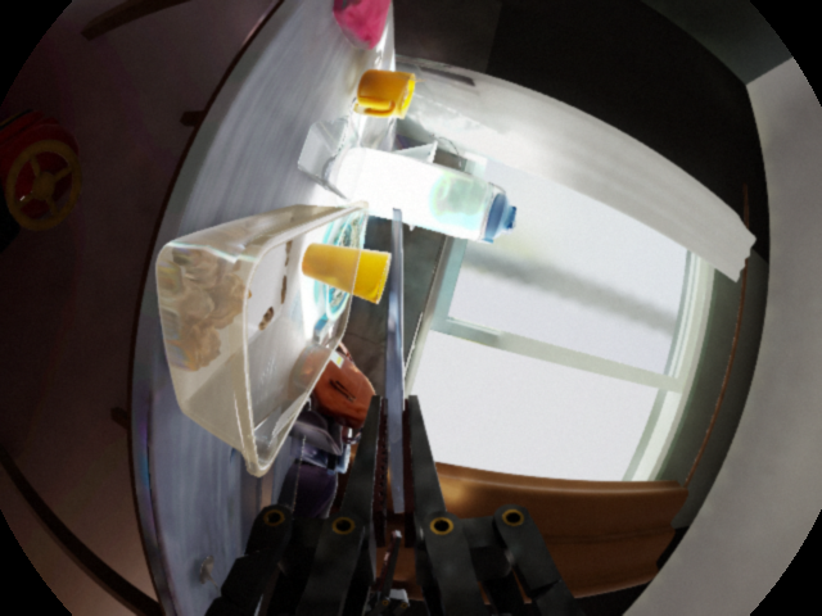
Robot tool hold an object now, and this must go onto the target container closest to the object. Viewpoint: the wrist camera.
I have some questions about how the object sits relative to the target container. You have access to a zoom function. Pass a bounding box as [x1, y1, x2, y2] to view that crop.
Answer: [30, 80, 520, 570]
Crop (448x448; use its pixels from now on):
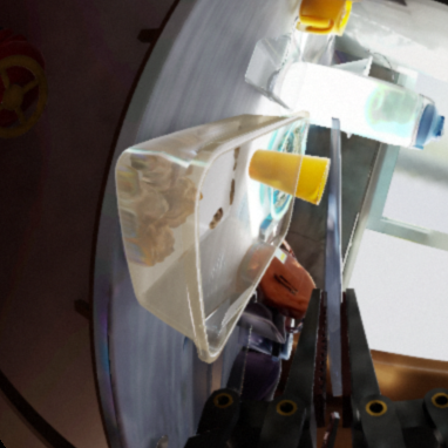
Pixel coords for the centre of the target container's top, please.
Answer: x=266, y=213
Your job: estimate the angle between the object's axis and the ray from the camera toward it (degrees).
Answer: 88
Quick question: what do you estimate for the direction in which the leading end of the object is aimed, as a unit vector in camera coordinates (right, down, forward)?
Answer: [-1.00, 0.01, -0.04]
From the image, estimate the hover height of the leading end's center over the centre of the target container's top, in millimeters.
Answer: 68.3
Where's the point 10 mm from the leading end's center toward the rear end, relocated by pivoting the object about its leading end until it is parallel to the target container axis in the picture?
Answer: x=340, y=248
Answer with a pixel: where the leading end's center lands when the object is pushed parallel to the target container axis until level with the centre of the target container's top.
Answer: x=262, y=226
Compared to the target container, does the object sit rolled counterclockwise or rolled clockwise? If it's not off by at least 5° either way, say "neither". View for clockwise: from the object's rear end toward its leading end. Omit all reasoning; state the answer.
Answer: Counterclockwise
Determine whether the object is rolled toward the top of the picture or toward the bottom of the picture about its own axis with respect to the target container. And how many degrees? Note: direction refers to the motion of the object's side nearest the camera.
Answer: 14° down
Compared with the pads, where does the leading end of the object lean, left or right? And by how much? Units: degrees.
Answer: 90° left
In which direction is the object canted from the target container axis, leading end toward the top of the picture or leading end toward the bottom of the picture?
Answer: Down
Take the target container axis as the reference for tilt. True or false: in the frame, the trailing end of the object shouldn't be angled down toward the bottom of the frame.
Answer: False
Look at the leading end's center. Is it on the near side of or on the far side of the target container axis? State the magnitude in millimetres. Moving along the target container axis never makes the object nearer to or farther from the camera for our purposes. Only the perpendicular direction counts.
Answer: Hard to tell from this view: probably between 15.0 mm to the near side and 4.0 mm to the far side. I'd look again from closer, or from another side.
